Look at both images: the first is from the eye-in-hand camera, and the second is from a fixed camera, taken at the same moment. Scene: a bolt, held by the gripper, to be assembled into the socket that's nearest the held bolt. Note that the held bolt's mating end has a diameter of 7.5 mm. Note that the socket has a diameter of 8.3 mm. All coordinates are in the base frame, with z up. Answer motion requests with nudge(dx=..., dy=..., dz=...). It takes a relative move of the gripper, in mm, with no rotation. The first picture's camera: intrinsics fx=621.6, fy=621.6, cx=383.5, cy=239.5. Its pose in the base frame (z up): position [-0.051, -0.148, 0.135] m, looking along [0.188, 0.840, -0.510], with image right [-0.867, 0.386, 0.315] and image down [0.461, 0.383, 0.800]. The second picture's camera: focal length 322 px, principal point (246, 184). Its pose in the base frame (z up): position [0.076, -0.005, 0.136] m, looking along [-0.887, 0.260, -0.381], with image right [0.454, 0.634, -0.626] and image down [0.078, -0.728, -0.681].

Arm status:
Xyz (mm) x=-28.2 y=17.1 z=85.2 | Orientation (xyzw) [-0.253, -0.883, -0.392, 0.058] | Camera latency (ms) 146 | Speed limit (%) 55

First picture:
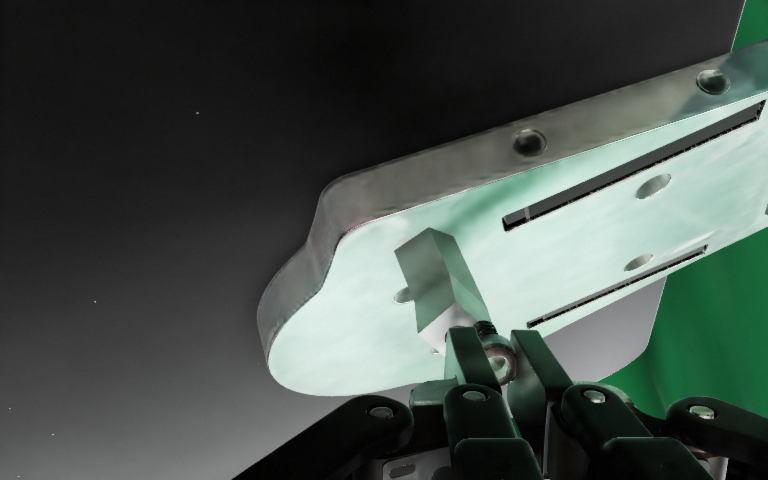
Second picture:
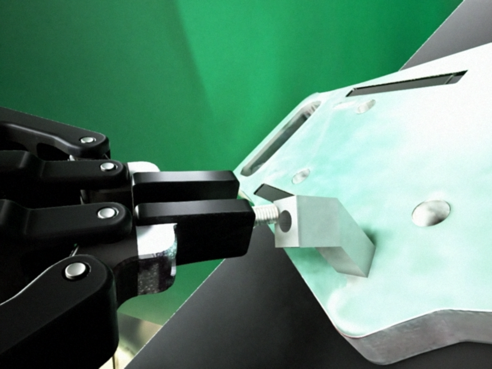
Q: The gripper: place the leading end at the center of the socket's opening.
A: nudge(dx=7.2, dy=-0.7, dz=-1.6)

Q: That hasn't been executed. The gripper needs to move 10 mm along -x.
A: nudge(dx=-10.0, dy=0.0, dz=0.0)
